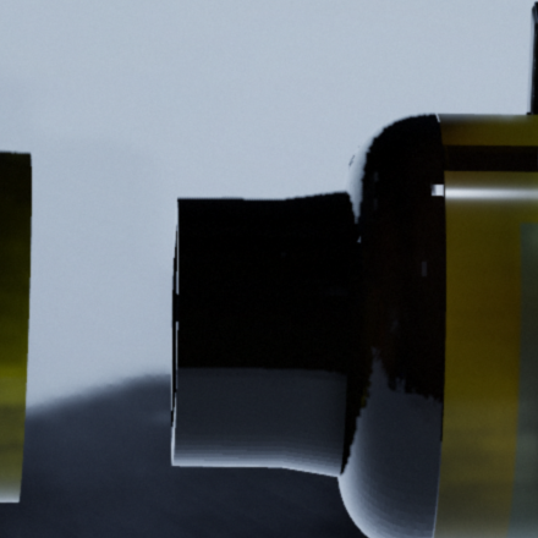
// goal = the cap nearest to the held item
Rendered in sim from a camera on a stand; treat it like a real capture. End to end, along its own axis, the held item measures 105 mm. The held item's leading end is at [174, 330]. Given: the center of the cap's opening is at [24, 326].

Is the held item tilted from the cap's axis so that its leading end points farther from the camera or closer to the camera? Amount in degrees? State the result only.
farther, 2°
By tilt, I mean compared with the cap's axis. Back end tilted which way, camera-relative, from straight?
Toward the camera.
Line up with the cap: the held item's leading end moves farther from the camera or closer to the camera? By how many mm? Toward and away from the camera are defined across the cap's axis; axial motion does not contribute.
Unclear from this view: somewhere between 18 mm closer and 4 mm farther. A closer look or another angle would help.
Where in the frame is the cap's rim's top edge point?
[29, 161]
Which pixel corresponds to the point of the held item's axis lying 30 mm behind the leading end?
[440, 334]
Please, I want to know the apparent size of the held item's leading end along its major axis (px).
270 px
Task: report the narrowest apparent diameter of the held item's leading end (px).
7 px
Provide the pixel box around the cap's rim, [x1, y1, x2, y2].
[17, 163, 31, 488]
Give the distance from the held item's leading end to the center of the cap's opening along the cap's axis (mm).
17 mm
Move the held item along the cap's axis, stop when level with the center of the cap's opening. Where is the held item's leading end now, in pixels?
[23, 325]
